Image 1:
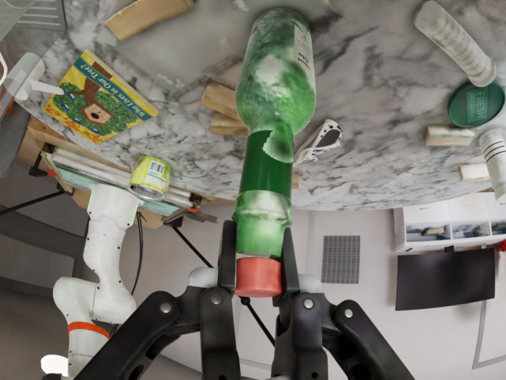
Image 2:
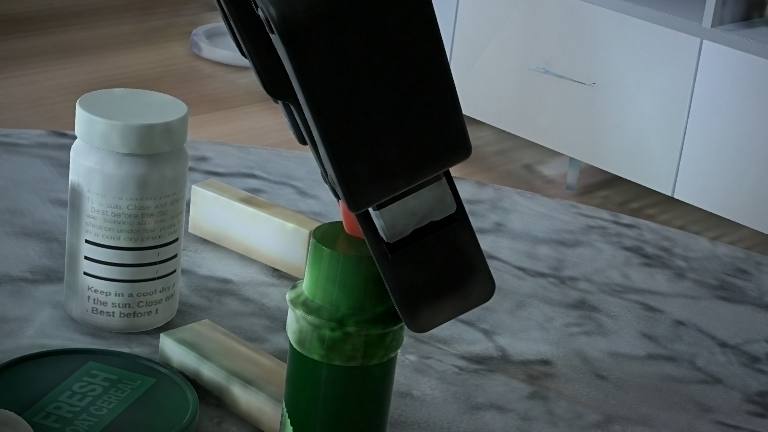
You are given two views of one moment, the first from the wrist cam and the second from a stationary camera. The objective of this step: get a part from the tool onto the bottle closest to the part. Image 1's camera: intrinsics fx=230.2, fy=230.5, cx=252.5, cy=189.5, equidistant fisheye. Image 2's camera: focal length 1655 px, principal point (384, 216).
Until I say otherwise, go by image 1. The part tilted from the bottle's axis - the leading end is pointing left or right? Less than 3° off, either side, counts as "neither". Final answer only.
Left
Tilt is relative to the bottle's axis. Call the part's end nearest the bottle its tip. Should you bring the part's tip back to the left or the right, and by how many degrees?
The right, 5°
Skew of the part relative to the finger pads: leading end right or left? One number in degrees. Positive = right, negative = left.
0
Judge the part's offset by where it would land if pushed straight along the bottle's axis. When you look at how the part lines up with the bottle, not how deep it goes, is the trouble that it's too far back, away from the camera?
Yes
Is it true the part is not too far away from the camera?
No
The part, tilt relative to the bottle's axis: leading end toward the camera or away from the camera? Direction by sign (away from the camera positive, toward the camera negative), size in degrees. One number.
14
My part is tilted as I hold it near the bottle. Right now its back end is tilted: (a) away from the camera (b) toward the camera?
b
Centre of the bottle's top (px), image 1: (257, 254)
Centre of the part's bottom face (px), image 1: (256, 264)
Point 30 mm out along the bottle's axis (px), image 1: (249, 321)
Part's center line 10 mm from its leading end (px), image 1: (255, 284)
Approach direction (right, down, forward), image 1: [0.12, -0.93, 0.36]
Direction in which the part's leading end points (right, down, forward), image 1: [0.03, -0.82, 0.58]
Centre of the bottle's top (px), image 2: (357, 237)
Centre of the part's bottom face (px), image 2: (395, 219)
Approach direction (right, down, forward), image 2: [-0.11, 0.92, 0.36]
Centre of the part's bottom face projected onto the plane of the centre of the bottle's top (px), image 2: (393, 235)
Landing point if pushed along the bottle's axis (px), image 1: (257, 256)
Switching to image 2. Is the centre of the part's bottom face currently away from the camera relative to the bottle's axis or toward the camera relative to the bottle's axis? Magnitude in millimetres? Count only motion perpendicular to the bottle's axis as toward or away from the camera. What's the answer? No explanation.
Away, 3.9 mm
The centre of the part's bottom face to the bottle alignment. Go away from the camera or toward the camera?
Toward
